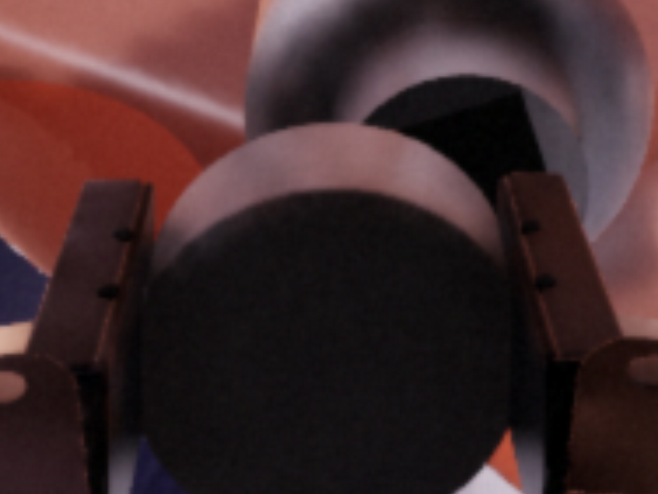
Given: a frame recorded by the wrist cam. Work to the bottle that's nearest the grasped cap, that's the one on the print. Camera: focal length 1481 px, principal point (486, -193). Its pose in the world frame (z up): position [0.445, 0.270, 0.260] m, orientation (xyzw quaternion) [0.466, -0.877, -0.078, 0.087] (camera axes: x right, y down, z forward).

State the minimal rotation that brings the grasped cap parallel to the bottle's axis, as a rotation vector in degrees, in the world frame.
[-1, 1, 0]

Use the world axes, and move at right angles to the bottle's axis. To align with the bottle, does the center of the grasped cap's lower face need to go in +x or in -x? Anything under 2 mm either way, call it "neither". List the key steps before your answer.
Move right ≈ 15.4 mm, along [-0.53, -0.85, 0.00]
Move away from the camera ≈ -1.0 mm, along [-0.85, 0.53, 0.00]
x: 15.4 × -0.53 + -1.0 × -0.85 = -7.3 mm
=> -x

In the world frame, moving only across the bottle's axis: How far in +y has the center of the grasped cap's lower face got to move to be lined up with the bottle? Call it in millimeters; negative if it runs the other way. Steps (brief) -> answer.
Move right ≈ 15.4 mm, along [-0.53, -0.85, 0.00]
Move away from the camera ≈ -1.0 mm, along [-0.85, 0.53, 0.00]
y: 15.4 × -0.85 + -1.0 × 0.53 = -13.6 mm
=> -13.6

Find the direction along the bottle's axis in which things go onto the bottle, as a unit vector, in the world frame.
[0.00, 0.00, -1.00]

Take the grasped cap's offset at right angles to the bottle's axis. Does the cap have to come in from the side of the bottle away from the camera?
Yes
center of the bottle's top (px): (462, 194)
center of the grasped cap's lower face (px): (331, 291)
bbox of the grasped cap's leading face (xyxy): [147, 123, 511, 450]
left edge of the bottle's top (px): (332, 203)
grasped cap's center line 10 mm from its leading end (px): (330, 345)
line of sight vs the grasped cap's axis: 31°
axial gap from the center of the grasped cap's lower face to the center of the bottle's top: 18.0 mm
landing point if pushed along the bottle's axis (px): (334, 211)
